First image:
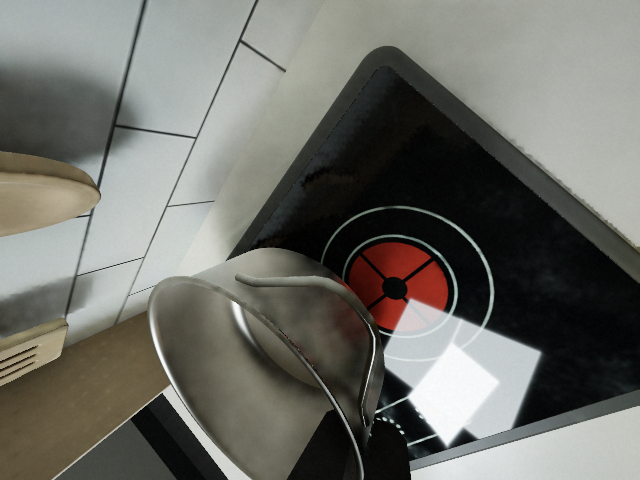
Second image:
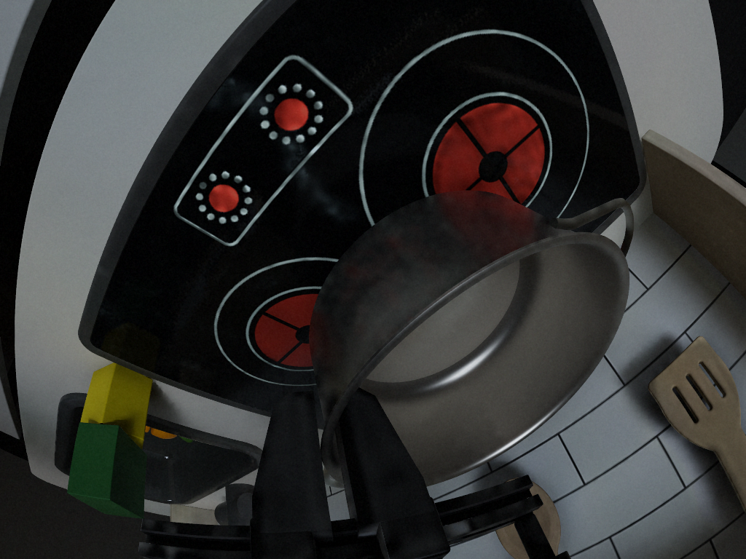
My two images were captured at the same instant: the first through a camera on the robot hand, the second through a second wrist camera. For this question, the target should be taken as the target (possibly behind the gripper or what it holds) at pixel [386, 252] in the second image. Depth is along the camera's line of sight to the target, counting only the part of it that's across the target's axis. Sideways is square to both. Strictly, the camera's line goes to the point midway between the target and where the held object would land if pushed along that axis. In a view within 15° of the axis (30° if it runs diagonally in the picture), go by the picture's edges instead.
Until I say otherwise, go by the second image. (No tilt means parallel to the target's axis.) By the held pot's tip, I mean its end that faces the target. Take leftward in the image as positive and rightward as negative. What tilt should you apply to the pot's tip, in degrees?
-8°
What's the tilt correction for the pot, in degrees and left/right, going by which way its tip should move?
8° right
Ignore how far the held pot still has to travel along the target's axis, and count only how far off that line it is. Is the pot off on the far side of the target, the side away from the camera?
Yes
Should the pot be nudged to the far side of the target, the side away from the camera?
No
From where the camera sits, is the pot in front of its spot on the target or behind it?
behind
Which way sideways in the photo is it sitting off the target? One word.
right
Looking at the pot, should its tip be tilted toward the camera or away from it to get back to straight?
toward
